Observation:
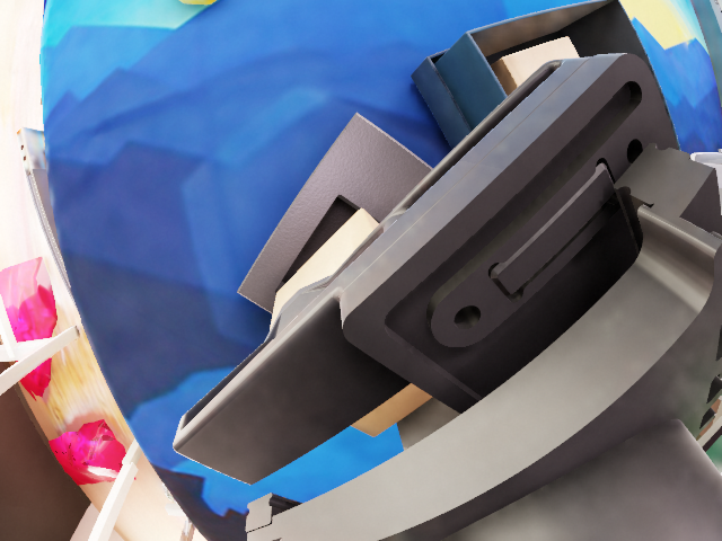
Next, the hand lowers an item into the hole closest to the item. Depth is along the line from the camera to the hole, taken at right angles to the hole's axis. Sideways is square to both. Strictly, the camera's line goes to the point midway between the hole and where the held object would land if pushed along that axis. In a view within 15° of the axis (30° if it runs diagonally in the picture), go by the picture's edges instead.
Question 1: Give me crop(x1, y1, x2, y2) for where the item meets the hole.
crop(200, 150, 480, 430)
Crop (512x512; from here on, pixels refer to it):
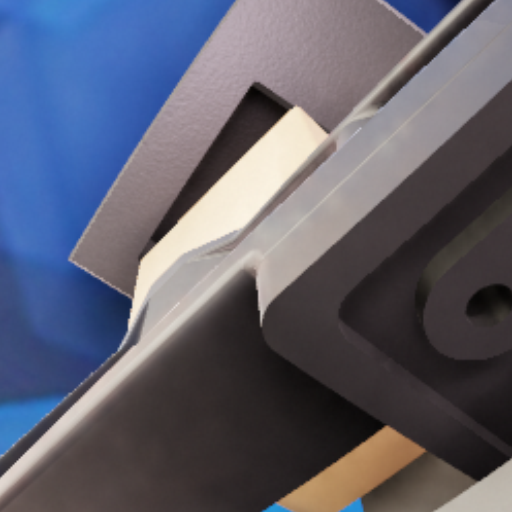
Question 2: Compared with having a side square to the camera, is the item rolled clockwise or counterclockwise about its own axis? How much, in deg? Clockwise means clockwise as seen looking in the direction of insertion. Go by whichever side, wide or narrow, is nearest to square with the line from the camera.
Counterclockwise, 32°
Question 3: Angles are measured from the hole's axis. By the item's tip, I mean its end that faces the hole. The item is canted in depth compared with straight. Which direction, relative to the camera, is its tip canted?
Toward the camera
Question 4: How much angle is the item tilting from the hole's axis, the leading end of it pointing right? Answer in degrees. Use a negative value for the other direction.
8
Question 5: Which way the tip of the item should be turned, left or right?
It should be turned to the left.
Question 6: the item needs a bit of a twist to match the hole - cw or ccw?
ccw
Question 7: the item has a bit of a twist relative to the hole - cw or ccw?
cw
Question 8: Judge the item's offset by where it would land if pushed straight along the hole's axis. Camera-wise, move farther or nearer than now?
Nearer
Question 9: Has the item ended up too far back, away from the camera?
Yes
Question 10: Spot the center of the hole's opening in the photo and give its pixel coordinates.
[281, 227]
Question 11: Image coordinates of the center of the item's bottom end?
[292, 252]
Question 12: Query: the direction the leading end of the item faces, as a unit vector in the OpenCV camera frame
[-0.12, -0.43, 0.89]
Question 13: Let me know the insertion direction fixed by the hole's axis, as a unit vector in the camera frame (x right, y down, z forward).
[-0.15, -0.20, 0.97]
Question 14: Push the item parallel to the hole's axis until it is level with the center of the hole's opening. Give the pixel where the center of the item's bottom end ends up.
[285, 240]
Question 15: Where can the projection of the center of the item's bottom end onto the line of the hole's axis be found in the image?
[288, 238]
